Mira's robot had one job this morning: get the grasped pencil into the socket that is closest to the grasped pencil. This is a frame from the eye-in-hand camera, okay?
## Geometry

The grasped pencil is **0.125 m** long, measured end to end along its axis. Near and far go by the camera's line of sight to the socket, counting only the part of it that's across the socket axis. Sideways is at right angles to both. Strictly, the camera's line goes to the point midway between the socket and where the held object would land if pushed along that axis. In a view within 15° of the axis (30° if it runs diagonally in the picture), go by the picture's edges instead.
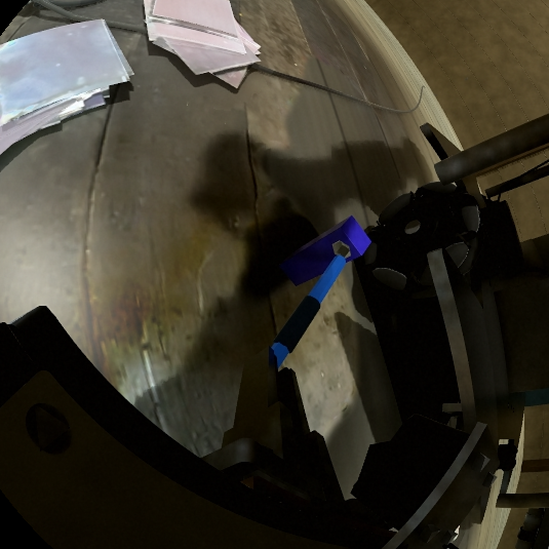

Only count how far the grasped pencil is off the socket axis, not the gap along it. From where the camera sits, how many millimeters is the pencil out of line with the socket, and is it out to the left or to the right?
3.8 mm, to the right
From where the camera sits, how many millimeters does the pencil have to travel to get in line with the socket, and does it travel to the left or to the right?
3.8 mm, to the left
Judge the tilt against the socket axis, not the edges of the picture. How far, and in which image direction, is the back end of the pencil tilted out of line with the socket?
4° to the right
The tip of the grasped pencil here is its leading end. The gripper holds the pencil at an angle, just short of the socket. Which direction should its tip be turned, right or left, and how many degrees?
Right, 4 degrees
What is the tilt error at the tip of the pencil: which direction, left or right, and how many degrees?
Left, 4°
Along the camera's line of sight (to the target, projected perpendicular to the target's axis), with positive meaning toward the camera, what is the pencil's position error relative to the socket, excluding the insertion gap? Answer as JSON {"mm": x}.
{"mm": -3.2}
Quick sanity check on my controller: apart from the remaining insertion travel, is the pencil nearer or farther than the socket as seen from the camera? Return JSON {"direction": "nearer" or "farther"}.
{"direction": "farther"}
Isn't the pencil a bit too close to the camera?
No
